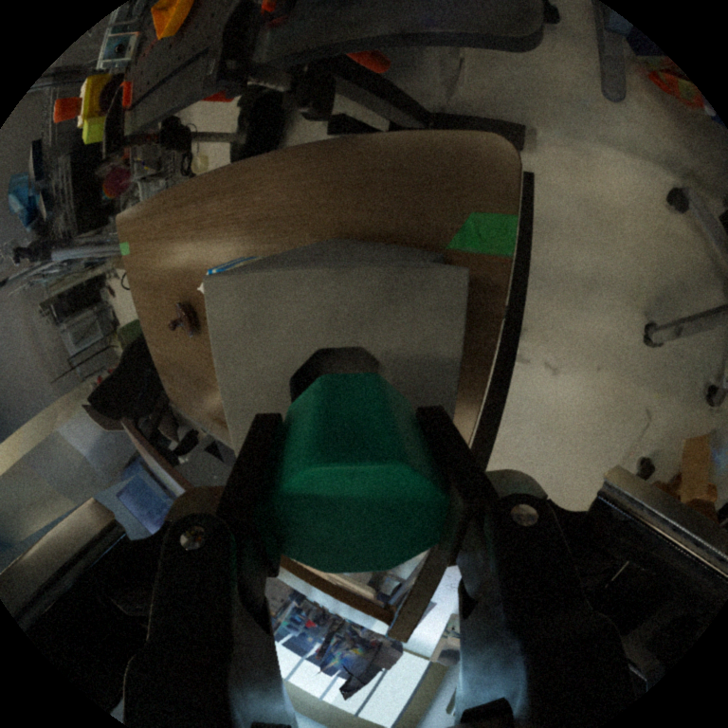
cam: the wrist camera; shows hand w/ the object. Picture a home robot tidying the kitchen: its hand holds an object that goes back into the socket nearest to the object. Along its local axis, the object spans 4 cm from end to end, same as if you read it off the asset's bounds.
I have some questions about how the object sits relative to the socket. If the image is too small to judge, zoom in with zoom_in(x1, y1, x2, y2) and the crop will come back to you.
zoom_in(200, 270, 520, 590)
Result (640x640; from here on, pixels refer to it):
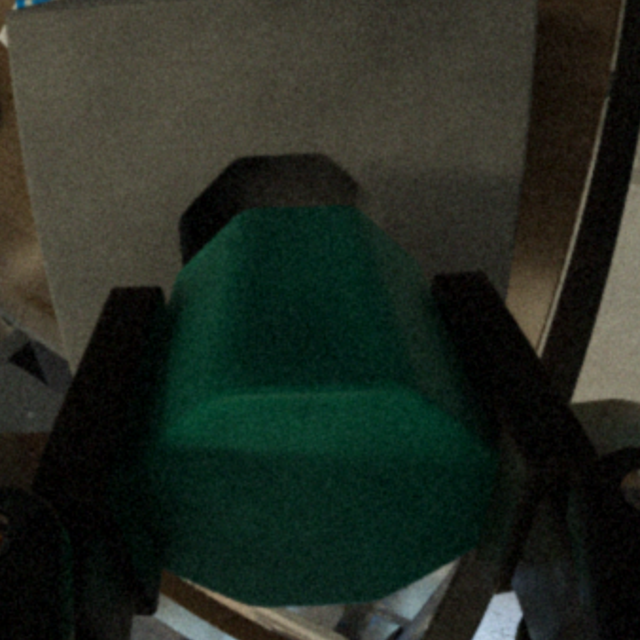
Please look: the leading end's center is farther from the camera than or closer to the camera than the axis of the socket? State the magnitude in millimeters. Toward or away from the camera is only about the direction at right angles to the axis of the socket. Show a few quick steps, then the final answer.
Leading end at x=300, y=315, socket at x=282, y=249
Gap along the axis ≈ 28.7 mm
Pushed straight in, it lands at x=282, y=235
Its miss has a component of 13.9 px closer to the camera
Scale that way ≈ 4.51 px/mm
Offset = 13.9 / 4.51 = 3.1 mm
Final answer: Closer, 3.1 mm
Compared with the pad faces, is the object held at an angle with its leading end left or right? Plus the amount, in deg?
Left, 1 degree
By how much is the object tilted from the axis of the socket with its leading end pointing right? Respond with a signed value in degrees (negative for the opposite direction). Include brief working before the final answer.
Leading end at x=300, y=315
30 mm back along its center line: x=310, y=456
If it were straight, that would be at x=333, y=457
The difference has a component of 22.6 px left
At about 8.82 px/mm, that's 22.6 / 8.82 = 2.6 mm
Its rear end leans asin(2.6 / 30) = 5° that way, so its leading end points right
Final answer: 5
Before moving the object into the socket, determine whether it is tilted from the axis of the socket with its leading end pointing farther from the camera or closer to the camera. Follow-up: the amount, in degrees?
Farther, 2 degrees
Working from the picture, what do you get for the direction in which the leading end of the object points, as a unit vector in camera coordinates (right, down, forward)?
[-0.08, -0.35, 0.93]
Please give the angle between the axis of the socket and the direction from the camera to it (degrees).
28 degrees
